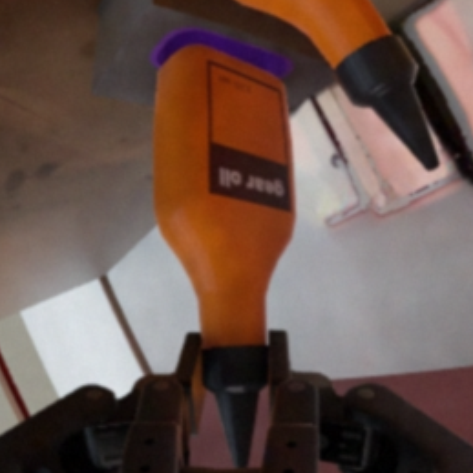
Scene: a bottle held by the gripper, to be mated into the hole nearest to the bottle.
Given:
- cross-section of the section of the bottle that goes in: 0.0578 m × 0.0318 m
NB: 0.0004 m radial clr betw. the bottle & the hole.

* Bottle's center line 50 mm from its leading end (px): (226, 177)

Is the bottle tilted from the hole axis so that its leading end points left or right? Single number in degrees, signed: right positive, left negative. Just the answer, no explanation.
0
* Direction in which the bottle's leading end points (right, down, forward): [-0.06, -0.98, 0.21]
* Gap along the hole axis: 6.8 mm
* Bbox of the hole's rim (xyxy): [156, 30, 286, 88]

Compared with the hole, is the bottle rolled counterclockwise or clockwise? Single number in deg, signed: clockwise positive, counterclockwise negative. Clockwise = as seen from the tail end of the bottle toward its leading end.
4

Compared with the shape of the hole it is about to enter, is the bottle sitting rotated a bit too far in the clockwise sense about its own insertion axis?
Yes
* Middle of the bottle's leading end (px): (223, 75)
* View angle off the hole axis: 57°

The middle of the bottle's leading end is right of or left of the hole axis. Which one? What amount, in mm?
Left, 0.4 mm

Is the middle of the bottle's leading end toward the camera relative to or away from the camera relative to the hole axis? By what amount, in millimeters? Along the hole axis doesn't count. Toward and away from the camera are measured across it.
Away, 0.2 mm
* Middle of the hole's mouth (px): (223, 62)

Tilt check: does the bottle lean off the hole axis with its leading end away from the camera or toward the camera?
Away

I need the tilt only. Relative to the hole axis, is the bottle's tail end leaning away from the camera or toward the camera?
Toward
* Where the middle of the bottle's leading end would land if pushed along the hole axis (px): (222, 62)
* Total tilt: 6°
